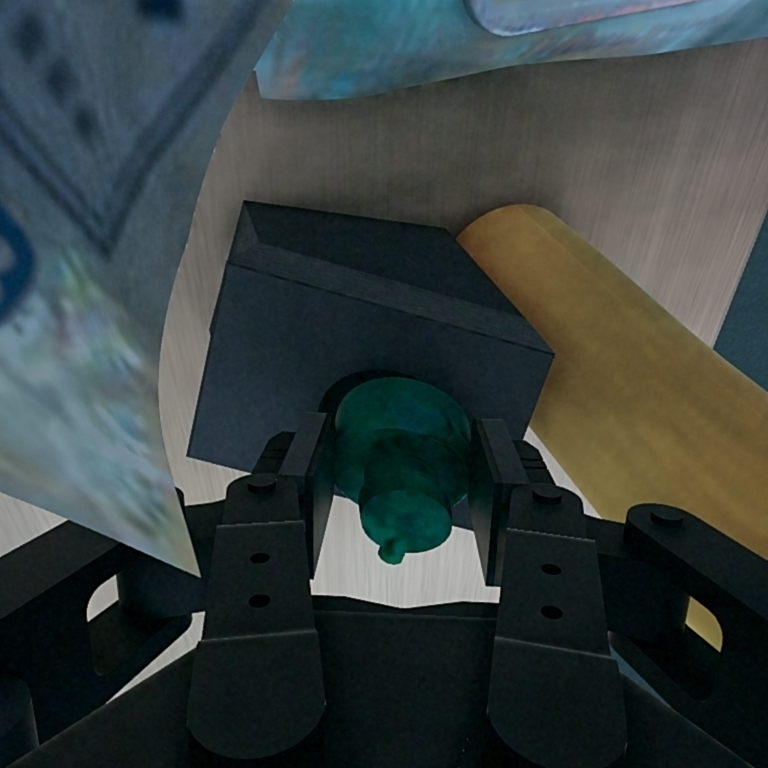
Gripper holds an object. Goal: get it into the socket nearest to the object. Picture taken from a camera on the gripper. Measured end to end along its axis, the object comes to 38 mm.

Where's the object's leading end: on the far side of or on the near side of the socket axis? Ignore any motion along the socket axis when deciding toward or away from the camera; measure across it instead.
near side
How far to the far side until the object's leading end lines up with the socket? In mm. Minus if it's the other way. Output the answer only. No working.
2.6
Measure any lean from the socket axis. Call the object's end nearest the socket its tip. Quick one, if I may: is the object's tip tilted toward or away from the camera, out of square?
Toward
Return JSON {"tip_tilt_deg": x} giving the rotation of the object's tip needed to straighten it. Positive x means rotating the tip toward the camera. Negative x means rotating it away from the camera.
{"tip_tilt_deg": -13}
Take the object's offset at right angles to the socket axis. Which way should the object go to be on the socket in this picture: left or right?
left
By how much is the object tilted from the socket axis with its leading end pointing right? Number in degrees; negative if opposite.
-1
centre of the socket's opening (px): (387, 427)
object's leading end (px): (402, 426)
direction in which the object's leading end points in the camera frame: [0.01, -0.52, 0.86]
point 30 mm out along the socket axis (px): (385, 476)
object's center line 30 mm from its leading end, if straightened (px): (404, 477)
